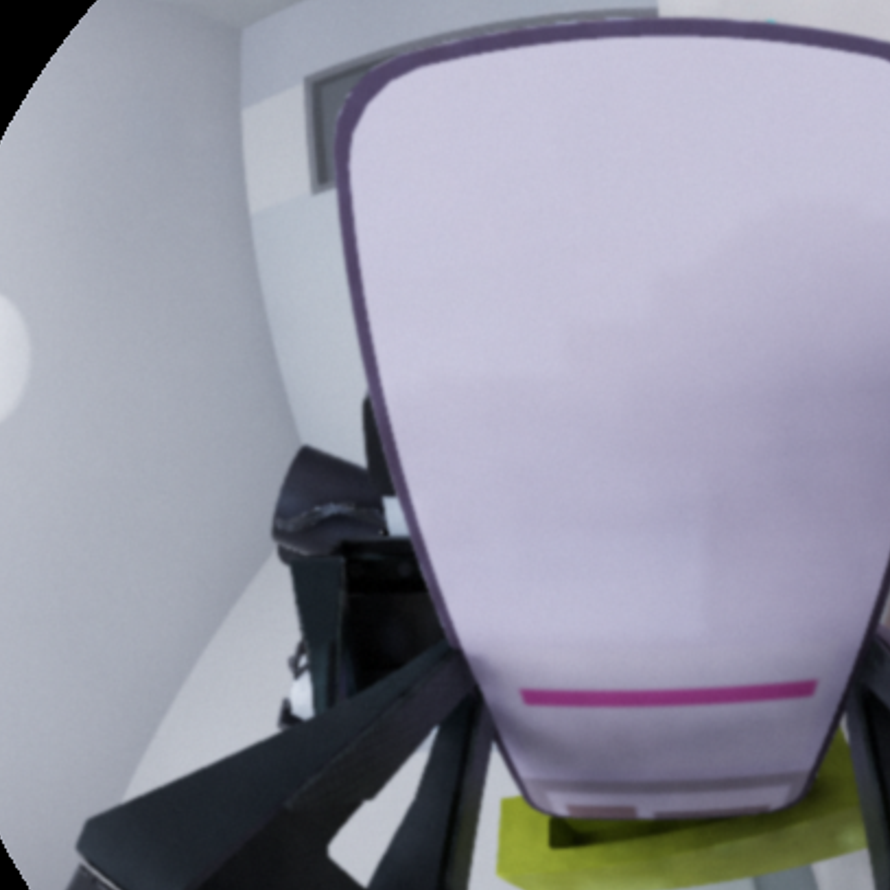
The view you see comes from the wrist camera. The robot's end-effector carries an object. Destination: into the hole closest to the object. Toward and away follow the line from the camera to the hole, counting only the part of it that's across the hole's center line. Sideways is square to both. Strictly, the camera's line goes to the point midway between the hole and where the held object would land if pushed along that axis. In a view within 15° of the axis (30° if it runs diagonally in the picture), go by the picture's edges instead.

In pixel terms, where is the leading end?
x=666, y=806

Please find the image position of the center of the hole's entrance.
x=671, y=811

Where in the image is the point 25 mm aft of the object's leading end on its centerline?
x=665, y=767

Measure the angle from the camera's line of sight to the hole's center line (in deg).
26

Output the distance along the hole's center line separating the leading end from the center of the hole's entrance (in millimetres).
8.2

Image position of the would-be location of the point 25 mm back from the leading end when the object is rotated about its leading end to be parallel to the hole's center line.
x=640, y=770

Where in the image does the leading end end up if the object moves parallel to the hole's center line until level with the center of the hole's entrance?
x=673, y=816

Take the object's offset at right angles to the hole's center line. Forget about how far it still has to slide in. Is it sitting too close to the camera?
Yes

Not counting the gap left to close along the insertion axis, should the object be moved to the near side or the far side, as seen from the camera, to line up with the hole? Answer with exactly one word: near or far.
far

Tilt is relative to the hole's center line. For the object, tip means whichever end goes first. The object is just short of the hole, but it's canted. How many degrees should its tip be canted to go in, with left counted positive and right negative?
-13°

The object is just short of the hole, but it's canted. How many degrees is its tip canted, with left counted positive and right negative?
+13°

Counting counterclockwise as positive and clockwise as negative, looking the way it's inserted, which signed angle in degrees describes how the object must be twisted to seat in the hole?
6°
